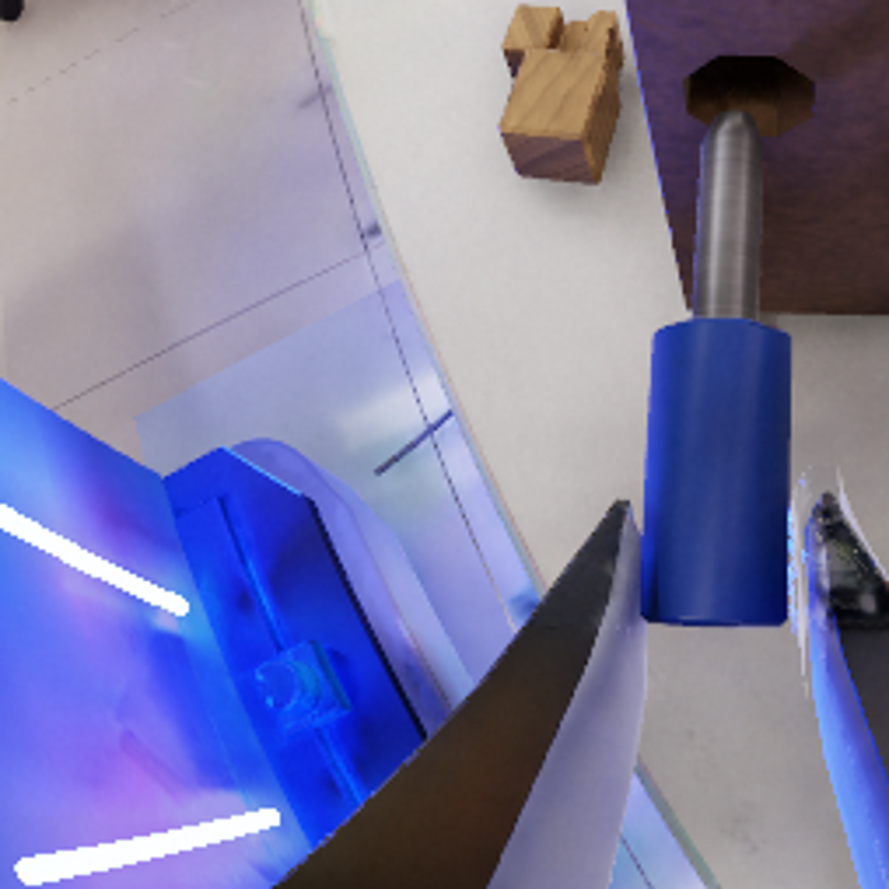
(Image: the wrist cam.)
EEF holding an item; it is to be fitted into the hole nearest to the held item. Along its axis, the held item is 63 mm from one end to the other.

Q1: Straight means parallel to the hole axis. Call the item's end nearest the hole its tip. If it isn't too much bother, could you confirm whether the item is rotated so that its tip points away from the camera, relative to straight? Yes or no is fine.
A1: No
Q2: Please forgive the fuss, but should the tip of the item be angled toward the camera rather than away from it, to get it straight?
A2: No
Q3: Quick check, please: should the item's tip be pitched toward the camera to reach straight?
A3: No
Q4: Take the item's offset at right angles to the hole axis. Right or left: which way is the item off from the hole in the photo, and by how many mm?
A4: Left, 1.7 mm
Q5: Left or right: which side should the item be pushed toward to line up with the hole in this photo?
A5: right
